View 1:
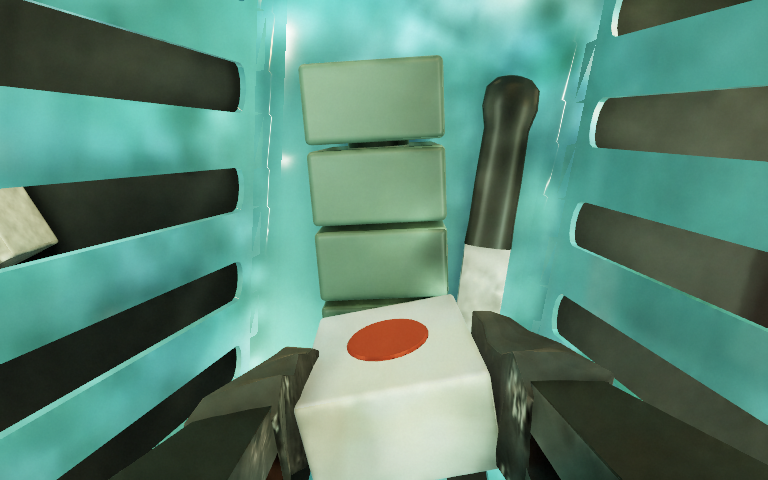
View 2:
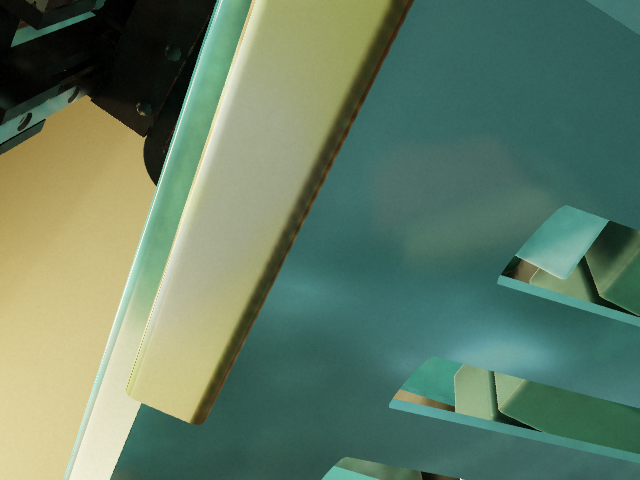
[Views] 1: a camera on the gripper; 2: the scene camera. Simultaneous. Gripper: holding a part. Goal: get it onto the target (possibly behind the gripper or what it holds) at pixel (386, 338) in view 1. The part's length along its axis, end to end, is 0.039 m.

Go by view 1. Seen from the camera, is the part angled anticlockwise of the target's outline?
Yes
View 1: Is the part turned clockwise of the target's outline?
No.
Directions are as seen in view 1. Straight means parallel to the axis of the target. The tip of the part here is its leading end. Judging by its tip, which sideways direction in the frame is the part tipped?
Left
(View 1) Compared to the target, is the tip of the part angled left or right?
Left.
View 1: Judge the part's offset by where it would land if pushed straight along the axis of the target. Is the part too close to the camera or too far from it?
Too close
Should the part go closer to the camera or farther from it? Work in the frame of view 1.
Farther
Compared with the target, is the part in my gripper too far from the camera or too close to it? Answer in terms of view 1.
It's too close to the camera.
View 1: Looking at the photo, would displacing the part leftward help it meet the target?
Yes
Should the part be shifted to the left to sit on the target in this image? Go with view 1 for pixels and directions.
Yes
